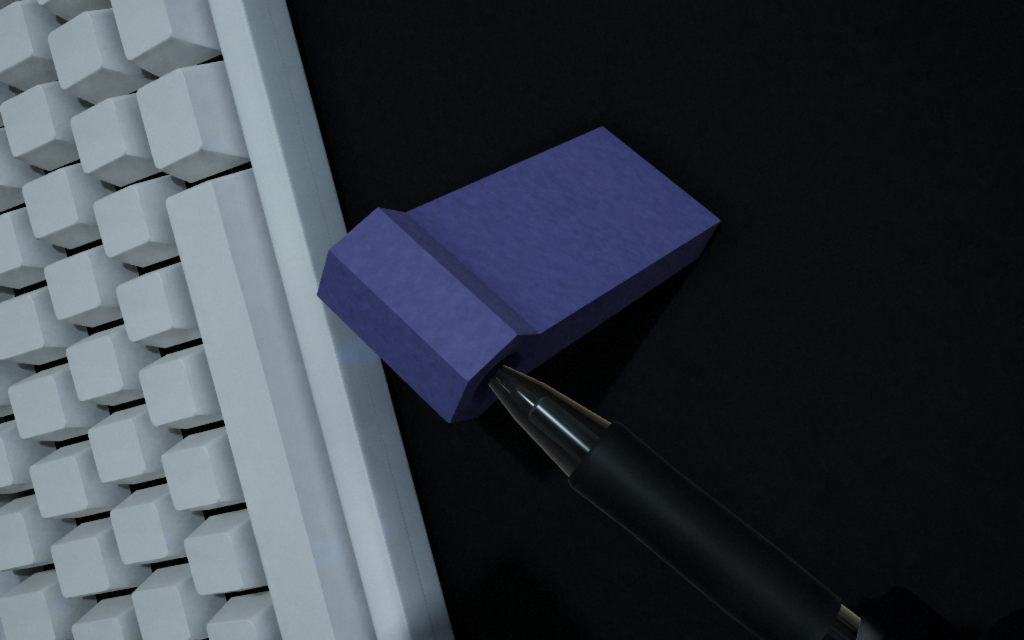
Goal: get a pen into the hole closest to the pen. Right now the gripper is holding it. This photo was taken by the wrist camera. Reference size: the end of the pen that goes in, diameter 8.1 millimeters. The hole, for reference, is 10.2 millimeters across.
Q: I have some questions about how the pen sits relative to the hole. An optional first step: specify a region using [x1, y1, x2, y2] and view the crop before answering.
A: [360, 250, 610, 500]
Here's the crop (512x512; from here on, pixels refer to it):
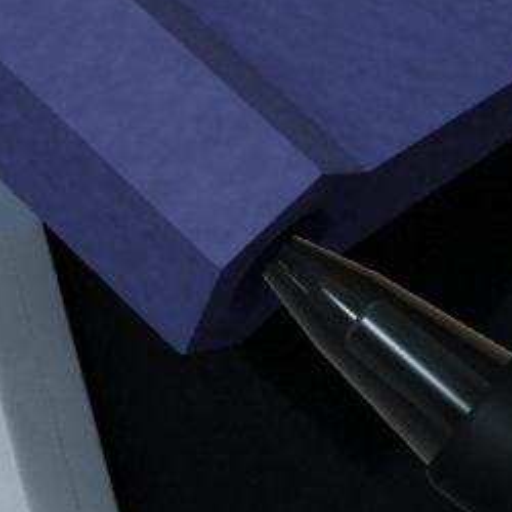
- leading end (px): (279, 255)
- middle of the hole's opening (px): (280, 262)
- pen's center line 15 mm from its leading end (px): (450, 390)
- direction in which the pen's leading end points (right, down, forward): [-0.78, -0.61, 0.16]
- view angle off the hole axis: 73.6°
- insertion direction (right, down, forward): [-0.71, -0.64, 0.31]
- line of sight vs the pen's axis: 82.2°
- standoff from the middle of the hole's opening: 0.001 m
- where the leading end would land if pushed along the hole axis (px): (268, 245)
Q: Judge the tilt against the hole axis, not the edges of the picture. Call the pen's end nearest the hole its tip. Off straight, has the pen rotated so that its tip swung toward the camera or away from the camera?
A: Toward the camera
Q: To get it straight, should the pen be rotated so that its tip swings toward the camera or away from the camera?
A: Away from the camera
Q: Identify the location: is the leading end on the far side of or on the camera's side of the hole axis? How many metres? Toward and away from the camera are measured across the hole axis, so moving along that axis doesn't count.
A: camera's side, 0.005 m
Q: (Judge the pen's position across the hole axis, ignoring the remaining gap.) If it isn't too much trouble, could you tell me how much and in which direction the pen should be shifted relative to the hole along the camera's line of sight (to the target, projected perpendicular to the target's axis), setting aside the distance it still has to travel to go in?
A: 5 mm away from the camera
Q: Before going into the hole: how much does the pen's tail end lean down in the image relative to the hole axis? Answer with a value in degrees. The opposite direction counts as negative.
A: -4.7
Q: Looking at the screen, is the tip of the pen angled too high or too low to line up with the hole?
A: Too low
